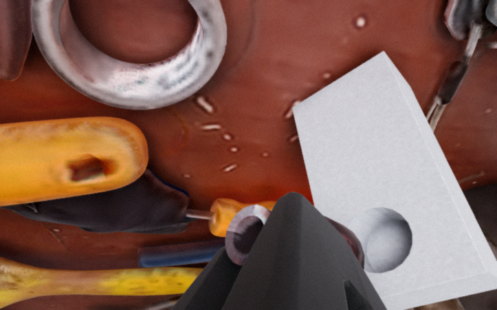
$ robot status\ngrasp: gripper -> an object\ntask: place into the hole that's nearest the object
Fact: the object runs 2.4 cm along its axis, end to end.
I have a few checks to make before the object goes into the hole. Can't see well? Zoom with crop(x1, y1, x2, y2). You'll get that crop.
crop(207, 20, 497, 310)
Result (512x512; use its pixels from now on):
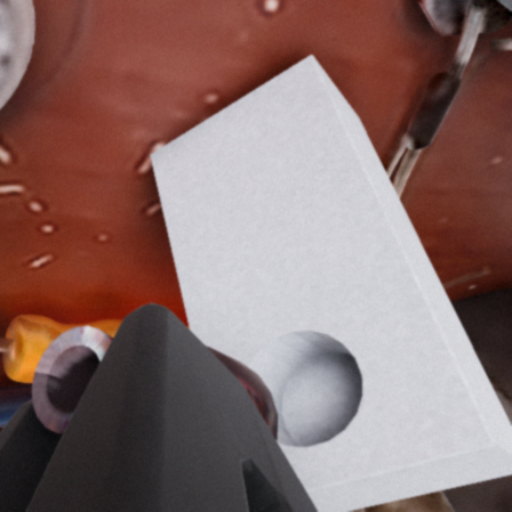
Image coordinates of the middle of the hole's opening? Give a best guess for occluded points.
(299, 387)
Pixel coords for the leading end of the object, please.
(214, 428)
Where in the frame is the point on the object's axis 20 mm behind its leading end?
(107, 388)
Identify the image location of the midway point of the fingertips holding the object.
(128, 390)
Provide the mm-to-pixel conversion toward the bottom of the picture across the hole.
6.4
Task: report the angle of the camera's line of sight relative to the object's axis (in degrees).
30 degrees
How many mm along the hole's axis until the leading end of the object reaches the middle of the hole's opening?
30.8 mm
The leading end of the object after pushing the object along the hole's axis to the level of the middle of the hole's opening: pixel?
(322, 463)
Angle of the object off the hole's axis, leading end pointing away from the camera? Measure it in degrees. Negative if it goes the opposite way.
1
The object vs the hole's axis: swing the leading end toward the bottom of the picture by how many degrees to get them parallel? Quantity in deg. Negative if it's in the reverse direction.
-1
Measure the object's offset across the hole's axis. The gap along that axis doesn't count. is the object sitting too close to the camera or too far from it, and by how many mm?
too close to the camera, 7.2 mm
